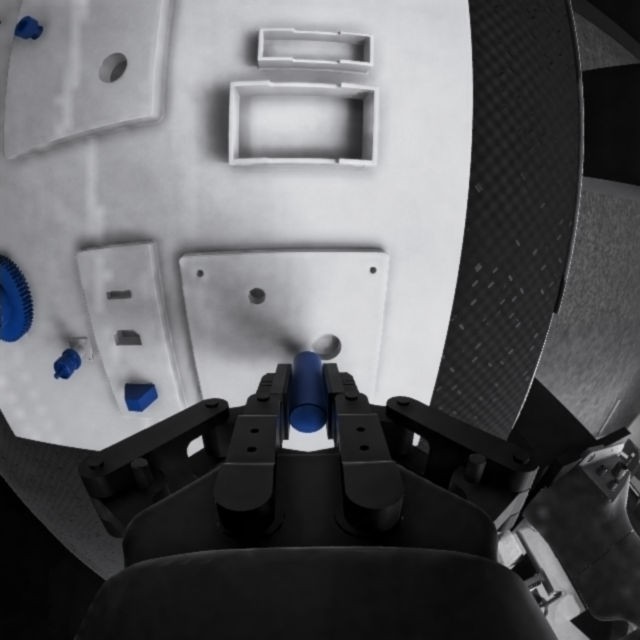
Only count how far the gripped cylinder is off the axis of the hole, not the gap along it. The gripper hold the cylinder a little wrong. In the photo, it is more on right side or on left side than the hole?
Left side

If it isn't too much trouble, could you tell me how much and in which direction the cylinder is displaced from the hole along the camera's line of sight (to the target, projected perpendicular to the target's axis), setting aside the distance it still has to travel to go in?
2.4 mm away from the camera

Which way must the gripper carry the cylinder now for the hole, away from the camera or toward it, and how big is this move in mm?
Toward the camera, 2.4 mm.

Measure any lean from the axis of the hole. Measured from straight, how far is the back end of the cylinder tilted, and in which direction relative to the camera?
5°, toward the camera

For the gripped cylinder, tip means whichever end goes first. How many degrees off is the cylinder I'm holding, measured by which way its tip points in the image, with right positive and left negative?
4°

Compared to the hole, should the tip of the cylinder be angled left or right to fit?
Left.

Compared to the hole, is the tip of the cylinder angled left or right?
Right.
